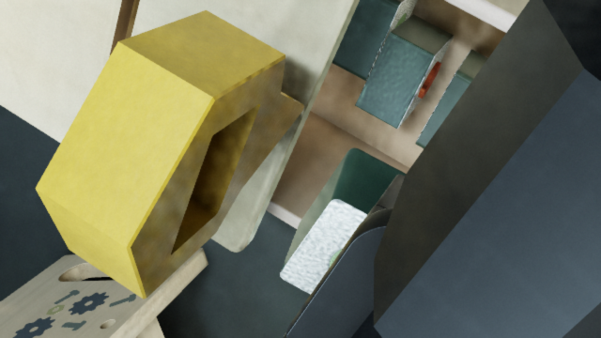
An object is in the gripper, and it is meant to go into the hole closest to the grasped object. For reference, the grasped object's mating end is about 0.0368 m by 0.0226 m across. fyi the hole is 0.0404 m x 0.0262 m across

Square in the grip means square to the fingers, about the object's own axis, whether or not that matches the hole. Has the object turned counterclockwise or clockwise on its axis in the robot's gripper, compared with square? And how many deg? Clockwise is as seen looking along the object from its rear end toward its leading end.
counterclockwise, 9 degrees

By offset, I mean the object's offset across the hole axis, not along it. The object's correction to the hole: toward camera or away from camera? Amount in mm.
Toward camera, 5.0 mm.

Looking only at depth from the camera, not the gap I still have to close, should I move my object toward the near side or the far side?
Toward the near side.

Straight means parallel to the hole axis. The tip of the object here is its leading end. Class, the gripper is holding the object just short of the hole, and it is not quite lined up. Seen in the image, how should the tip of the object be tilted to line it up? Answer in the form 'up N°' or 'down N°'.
up 4°

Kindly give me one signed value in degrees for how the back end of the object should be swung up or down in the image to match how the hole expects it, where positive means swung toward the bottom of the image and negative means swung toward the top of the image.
+4°

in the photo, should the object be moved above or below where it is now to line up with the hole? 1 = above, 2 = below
2

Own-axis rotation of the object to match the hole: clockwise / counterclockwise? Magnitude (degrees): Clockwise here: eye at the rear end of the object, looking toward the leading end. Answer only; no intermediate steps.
clockwise, 9 degrees

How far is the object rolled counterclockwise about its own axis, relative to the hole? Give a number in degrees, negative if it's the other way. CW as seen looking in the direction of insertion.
9

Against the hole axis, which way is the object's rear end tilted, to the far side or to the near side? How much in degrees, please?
far side, 13 degrees

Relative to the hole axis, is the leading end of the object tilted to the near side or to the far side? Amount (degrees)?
near side, 13 degrees

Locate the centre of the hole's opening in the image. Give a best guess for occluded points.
(215, 179)

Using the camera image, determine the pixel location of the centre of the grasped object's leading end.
(312, 211)

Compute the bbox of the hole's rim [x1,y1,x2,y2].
[169, 101, 261, 256]

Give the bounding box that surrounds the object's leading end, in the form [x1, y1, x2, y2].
[277, 143, 350, 277]

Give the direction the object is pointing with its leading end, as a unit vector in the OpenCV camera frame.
[-0.89, -0.46, -0.07]

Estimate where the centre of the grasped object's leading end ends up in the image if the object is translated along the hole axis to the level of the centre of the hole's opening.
(231, 162)

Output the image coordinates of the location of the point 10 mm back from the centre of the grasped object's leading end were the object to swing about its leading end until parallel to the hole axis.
(344, 231)
